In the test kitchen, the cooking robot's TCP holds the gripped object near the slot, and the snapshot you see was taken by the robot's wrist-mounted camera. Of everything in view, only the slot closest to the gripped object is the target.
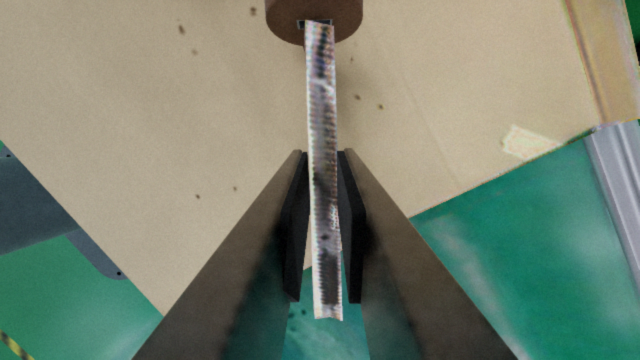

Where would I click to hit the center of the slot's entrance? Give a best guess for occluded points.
x=314, y=24

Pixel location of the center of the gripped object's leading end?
x=318, y=24

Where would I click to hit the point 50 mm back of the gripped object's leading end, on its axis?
x=321, y=145

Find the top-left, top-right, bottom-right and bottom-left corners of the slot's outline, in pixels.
x=298, y=20, x=330, y=20, x=329, y=27, x=299, y=28

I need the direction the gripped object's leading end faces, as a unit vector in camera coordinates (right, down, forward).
[-0.03, -0.99, -0.16]

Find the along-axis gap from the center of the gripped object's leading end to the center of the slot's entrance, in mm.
4 mm

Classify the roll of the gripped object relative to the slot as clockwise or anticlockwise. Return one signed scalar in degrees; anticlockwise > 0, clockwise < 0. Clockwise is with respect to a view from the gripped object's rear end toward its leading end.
-10

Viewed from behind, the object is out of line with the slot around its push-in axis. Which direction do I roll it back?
Counterclockwise

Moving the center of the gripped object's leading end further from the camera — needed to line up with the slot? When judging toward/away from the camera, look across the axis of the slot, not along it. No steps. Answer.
yes

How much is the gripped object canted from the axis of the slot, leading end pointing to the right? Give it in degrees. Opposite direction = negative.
0

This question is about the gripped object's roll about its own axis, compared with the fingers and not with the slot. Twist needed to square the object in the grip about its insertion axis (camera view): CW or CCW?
CCW

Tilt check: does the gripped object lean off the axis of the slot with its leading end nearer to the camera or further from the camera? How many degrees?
further, 1°
